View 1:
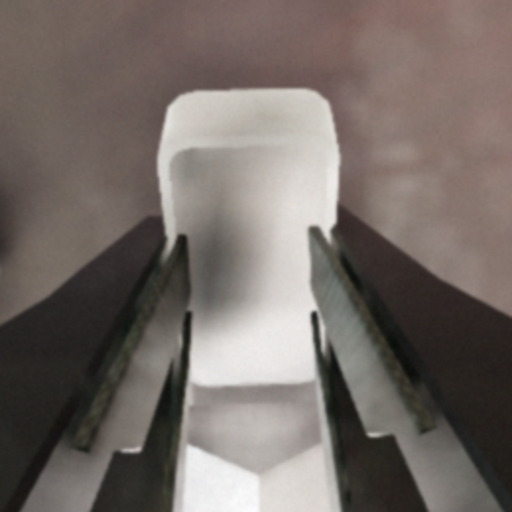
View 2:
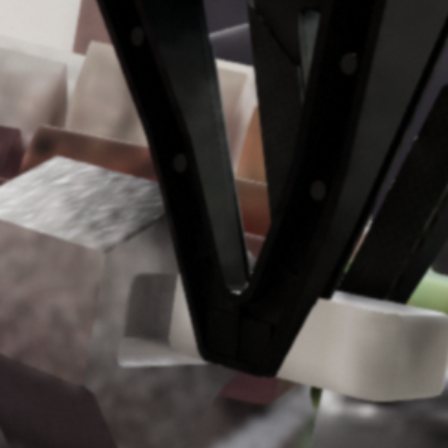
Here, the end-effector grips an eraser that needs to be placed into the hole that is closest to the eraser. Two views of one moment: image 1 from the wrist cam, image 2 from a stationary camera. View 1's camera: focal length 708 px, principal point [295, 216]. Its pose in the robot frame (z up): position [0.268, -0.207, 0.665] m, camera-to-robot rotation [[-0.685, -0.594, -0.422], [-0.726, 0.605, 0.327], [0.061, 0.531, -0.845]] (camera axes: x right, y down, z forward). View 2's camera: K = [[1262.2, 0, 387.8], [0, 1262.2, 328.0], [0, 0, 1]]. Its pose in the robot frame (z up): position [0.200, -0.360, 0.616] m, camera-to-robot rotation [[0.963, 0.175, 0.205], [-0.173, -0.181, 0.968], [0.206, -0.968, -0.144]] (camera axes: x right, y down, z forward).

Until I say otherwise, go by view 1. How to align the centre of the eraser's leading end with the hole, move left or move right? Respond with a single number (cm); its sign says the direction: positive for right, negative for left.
+0.01
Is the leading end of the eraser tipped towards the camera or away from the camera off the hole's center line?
away
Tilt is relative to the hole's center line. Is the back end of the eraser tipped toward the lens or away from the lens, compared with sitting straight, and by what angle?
Toward the lens, 4°
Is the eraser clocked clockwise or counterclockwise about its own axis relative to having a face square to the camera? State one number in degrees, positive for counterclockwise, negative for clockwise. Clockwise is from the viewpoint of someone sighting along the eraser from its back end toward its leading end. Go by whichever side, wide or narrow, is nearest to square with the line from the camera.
-1
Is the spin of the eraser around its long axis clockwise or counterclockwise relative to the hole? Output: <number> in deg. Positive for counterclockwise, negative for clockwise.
-1
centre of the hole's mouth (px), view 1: [256, 367]
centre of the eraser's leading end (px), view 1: [255, 356]
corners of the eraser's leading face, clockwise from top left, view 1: [196, 327], [313, 324], [319, 387], [190, 391]
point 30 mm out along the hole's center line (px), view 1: [255, 210]
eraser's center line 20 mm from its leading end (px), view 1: [251, 255]
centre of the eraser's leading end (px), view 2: [205, 307]
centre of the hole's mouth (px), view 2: [176, 320]
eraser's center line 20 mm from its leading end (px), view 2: [302, 330]
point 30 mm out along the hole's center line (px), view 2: [314, 368]
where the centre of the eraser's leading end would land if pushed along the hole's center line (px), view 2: [180, 299]
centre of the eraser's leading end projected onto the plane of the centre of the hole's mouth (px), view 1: [255, 383]
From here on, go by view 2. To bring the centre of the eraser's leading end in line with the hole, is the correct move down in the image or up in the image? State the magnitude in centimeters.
0.35 cm down
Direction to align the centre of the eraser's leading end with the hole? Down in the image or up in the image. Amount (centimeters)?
0.35 cm down
